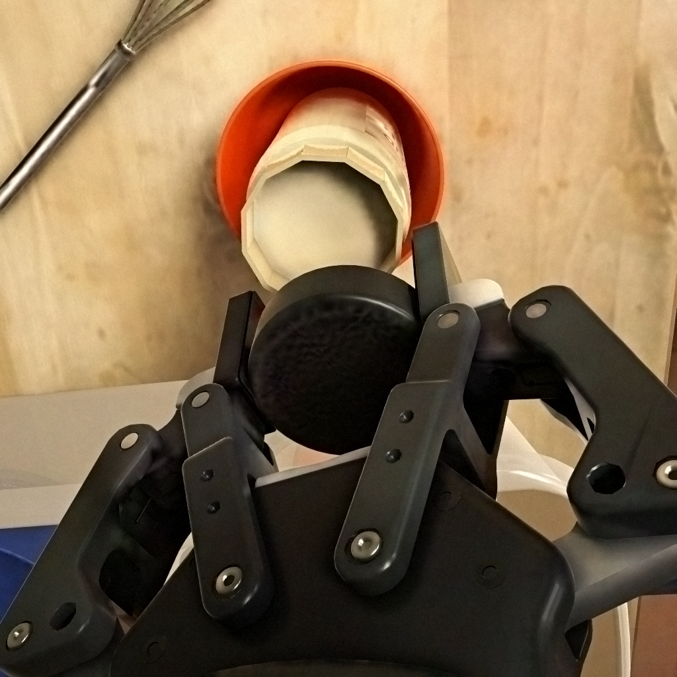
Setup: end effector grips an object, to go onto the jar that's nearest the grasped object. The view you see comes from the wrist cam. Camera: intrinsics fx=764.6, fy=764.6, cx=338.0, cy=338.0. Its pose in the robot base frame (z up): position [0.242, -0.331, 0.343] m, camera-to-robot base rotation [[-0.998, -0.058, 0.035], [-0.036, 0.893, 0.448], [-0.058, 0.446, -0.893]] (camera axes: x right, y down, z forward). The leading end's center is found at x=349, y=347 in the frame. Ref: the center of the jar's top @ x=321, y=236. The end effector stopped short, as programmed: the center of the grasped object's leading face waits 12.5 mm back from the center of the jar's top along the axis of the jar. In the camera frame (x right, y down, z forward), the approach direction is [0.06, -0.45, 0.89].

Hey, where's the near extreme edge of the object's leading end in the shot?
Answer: x=364, y=265

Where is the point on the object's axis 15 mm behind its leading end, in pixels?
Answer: x=346, y=382

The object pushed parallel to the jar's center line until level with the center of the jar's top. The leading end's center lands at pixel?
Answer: x=351, y=326

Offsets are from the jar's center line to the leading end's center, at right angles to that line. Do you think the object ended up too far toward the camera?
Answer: No

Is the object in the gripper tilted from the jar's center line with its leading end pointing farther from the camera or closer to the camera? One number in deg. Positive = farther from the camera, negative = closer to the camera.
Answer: -7.4

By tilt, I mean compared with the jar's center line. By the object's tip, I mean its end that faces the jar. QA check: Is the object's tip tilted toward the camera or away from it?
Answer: The tip is tilted 7.4° toward the camera.

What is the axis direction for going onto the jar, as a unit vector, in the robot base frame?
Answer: [0.00, 0.00, -1.00]

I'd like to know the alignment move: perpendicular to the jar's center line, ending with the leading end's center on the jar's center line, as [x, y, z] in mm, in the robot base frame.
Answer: [8.8, -25.3, 0.0]

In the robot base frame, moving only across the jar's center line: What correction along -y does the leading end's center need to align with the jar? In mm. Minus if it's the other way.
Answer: 25.3

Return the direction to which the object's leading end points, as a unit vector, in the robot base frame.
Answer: [0.01, -0.13, -0.99]
